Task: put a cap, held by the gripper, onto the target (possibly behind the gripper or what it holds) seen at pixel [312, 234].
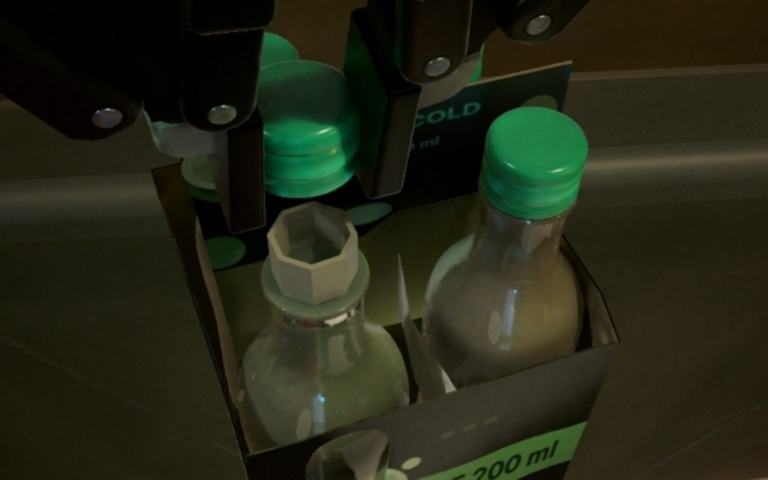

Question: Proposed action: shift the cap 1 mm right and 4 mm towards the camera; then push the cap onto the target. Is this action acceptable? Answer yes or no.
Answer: Yes. It's already straight, so go ahead.
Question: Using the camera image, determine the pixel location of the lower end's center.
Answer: [301, 156]
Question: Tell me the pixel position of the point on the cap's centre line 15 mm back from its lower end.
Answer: [296, 101]
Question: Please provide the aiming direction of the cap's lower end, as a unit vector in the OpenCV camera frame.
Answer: [-0.01, 0.67, 0.75]
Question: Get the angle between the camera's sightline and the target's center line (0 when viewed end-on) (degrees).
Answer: 41 degrees
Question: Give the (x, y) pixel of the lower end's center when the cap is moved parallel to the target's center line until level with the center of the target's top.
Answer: [305, 221]
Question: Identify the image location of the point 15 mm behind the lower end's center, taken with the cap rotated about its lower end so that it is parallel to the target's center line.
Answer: [297, 103]
